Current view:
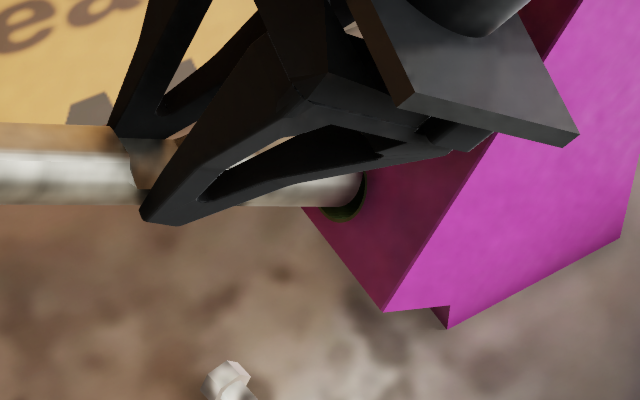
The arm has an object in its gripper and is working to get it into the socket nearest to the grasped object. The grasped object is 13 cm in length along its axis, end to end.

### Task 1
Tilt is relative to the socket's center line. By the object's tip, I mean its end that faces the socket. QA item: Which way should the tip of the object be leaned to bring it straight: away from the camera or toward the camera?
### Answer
The tip should be leaned 2° away from the camera.
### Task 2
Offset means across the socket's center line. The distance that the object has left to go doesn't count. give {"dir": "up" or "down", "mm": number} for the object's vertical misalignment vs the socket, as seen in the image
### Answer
{"dir": "up", "mm": 3.2}
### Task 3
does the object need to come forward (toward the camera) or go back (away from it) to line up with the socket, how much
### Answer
back, 3.0 mm
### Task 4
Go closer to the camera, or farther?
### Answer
Farther.
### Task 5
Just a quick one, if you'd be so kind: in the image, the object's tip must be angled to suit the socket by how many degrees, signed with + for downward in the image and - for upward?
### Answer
-3°
